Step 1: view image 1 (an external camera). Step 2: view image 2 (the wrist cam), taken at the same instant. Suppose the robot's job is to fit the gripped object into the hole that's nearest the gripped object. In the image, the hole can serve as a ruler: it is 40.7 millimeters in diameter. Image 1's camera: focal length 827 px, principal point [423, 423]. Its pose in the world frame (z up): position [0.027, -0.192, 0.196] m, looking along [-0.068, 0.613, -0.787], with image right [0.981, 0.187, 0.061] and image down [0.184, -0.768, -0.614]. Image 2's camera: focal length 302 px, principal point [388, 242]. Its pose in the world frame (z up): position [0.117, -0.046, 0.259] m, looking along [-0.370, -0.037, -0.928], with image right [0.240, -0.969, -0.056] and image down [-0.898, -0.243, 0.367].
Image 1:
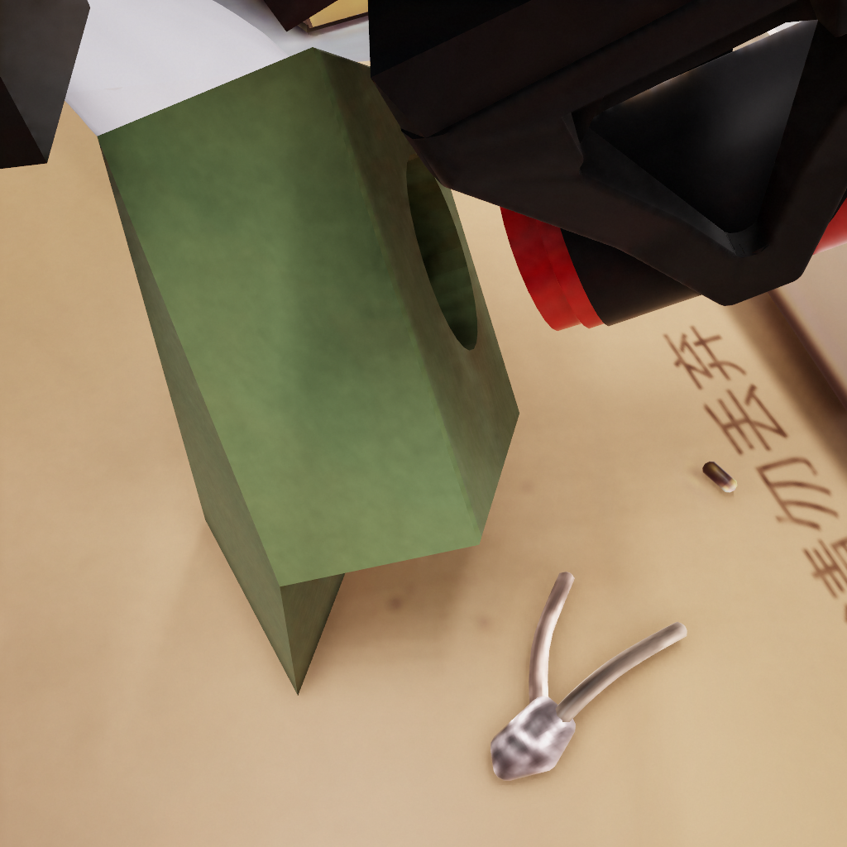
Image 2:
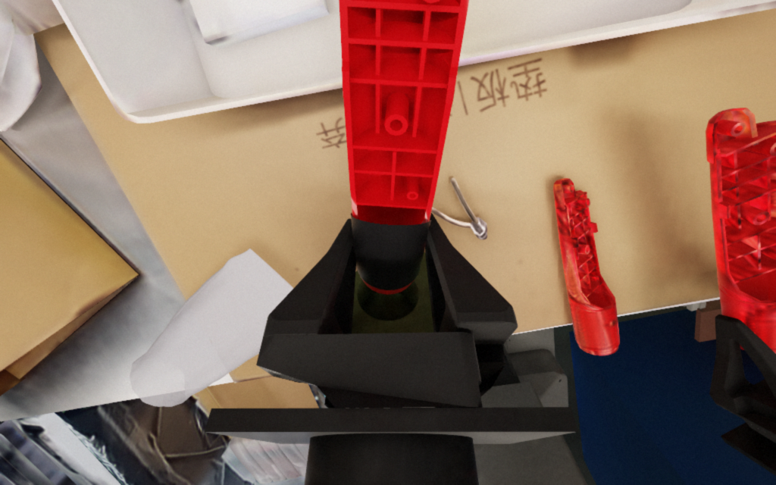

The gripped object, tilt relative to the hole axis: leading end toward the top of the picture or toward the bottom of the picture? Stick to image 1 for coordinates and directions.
down
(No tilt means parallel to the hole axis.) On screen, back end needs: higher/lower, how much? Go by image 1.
Lower, 4°
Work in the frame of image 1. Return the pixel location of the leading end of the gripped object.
[531, 249]
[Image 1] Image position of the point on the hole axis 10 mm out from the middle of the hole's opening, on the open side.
[491, 238]
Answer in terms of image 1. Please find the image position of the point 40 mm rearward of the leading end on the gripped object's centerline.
[733, 171]
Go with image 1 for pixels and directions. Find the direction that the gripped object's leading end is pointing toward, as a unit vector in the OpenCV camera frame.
[-0.88, 0.28, 0.38]
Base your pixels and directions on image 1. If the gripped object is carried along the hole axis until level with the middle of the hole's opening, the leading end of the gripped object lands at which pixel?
[455, 273]
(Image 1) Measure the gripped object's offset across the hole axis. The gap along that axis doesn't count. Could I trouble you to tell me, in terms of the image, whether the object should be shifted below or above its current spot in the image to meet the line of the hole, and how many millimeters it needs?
Above, 4.5 mm
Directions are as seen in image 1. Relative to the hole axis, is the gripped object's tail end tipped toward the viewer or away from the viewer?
toward
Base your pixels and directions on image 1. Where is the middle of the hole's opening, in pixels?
[444, 253]
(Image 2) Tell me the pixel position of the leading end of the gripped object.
[387, 269]
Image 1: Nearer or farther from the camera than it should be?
farther
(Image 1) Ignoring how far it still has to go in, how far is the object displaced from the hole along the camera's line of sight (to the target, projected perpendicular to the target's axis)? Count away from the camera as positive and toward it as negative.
+4.6 mm
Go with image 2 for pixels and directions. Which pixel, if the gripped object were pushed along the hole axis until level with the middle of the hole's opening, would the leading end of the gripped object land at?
[387, 284]
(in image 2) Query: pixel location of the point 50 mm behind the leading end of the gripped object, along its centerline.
[390, 217]
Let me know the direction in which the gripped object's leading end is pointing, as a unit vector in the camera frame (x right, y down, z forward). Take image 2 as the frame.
[-0.03, 0.59, 0.80]
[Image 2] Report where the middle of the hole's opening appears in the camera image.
[388, 292]
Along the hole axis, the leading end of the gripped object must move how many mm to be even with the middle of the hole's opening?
16.6 mm
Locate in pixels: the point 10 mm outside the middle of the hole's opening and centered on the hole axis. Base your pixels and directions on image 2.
[388, 284]
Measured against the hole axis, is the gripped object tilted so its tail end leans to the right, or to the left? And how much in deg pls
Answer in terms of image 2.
right, 1 deg
